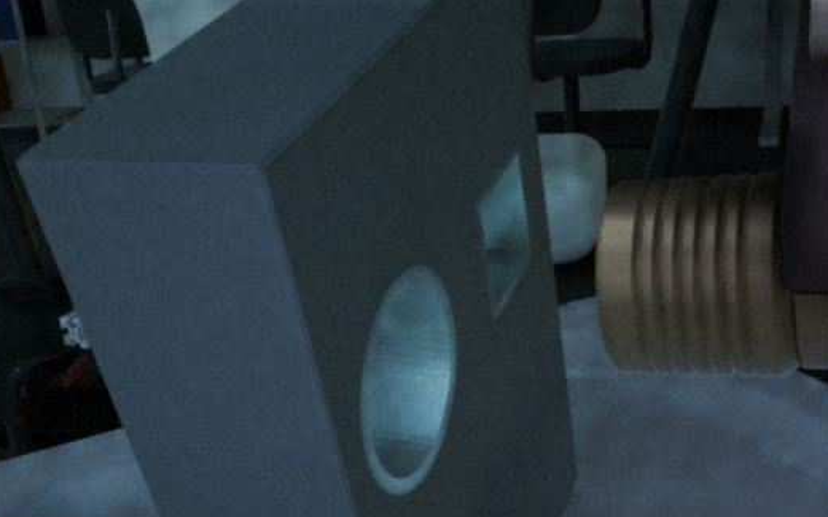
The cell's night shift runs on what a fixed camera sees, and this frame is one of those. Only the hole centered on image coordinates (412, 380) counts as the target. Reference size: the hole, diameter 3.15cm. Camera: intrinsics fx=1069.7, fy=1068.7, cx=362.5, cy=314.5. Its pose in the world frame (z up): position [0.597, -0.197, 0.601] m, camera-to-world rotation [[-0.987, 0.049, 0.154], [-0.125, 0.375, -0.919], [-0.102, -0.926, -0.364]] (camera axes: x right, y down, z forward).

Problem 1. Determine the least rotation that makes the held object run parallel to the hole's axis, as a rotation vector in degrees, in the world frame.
[-2, -5, -1]

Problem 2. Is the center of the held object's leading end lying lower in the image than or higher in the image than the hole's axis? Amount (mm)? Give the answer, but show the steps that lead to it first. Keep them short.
Leading end at [620, 277], hole at [412, 380]
Gap along the axis ≈ 32.5 mm
Pushed straight in, it lands at [414, 265]
Its miss has a component of 114.8 px up in the image
Scale that way ≈ 6.29 px/mm
Offset = 114.8 / 6.29 = 18.3 mm
Answer: higher, 18.3 mm

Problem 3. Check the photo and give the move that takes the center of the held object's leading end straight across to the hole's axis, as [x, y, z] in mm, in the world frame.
[1.4, 4.1, -18.1]

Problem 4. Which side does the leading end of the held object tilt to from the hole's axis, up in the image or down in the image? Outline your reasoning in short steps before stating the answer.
Leading end at [620, 277]
20 mm back along its center line: [768, 274]
If it were straight, that would be at [768, 287]
The difference has a component of 12.6 px up in the image
At about 7.39 px/mm, that's 12.6 / 7.39 = 1.7 mm
Its tail end leans asin(1.7 / 20) = 5° that way, so its leading end points down in the image
Answer: down

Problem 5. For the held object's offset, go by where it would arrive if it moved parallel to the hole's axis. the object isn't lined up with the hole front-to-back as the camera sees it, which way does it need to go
back, away from the camera

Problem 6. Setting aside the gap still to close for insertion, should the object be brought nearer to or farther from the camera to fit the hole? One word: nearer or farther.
farther

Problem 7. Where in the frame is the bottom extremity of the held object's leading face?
[620, 373]

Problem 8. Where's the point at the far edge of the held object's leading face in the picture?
[642, 284]

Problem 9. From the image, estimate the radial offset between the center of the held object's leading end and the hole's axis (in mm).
18.6 mm
